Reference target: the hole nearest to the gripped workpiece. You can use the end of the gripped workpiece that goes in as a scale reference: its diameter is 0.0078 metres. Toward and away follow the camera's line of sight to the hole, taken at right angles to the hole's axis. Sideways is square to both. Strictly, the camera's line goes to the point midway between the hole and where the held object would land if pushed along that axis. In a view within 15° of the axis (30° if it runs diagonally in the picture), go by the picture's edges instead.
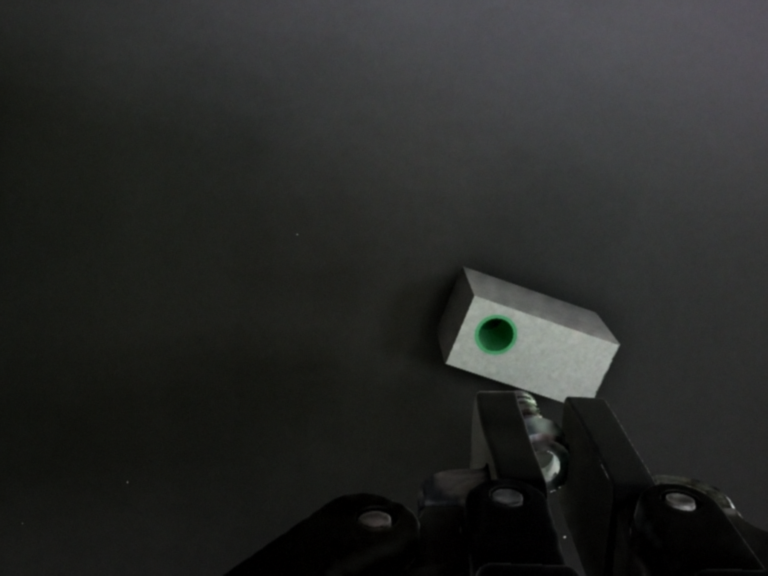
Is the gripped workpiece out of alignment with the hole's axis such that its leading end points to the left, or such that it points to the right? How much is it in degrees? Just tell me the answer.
0°

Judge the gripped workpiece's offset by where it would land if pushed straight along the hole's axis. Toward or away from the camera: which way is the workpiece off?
Away from the camera

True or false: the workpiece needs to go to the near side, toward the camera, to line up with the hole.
True

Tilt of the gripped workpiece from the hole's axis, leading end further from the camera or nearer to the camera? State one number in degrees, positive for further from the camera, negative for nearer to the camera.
0

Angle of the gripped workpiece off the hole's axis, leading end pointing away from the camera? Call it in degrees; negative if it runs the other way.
0
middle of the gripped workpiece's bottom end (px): [517, 407]
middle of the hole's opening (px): [495, 334]
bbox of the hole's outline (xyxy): [478, 318, 513, 351]
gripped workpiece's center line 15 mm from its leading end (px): [531, 442]
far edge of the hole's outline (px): [502, 350]
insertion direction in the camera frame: [-0.03, -0.32, 0.95]
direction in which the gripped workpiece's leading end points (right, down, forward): [-0.04, -0.32, 0.95]
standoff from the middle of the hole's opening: 31.2 mm
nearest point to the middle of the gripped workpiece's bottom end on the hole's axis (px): [518, 390]
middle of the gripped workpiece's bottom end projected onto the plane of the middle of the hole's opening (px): [494, 350]
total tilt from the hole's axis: 0°
